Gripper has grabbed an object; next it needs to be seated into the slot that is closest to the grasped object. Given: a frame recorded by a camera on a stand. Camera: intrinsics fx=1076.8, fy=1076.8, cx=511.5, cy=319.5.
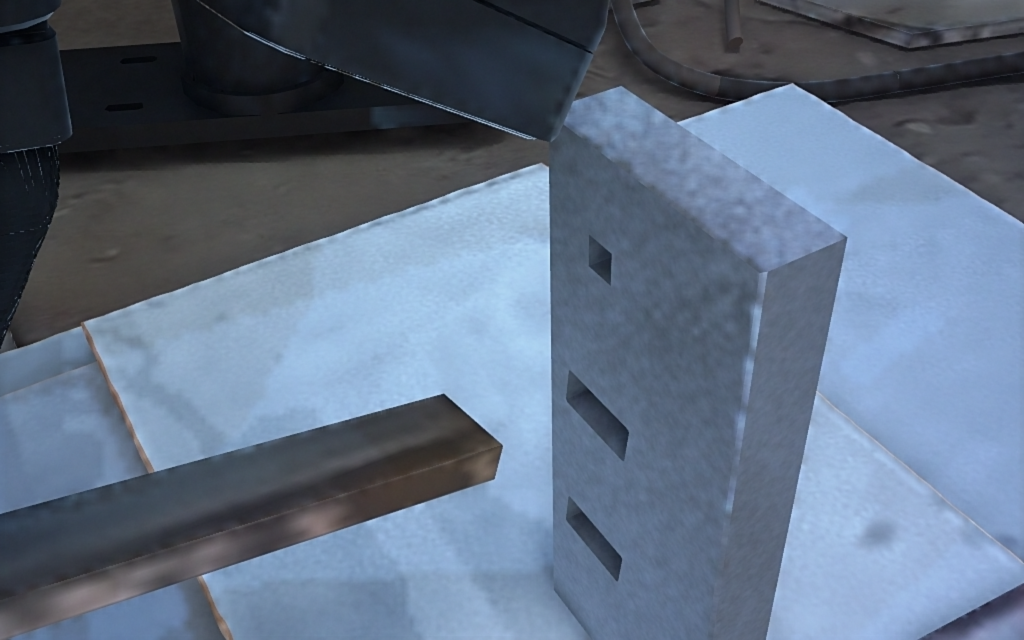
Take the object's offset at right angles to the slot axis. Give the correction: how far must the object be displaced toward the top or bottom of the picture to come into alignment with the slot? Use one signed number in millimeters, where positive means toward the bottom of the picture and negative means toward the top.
+5.7 mm
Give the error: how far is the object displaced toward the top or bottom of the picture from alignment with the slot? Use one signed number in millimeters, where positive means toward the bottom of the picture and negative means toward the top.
-5.7 mm
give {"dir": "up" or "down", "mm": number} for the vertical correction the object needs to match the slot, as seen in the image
{"dir": "down", "mm": 5.7}
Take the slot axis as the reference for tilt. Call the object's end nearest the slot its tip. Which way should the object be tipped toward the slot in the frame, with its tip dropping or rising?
rising
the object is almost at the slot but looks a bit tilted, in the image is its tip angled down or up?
its tip is angled down.
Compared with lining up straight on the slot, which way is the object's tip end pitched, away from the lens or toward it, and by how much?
Away from the lens, 10°
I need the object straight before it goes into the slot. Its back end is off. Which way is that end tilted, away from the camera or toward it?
Toward the camera.
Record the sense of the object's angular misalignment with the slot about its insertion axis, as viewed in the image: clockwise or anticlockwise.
anticlockwise
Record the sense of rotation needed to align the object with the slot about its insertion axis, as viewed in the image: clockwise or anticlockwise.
clockwise
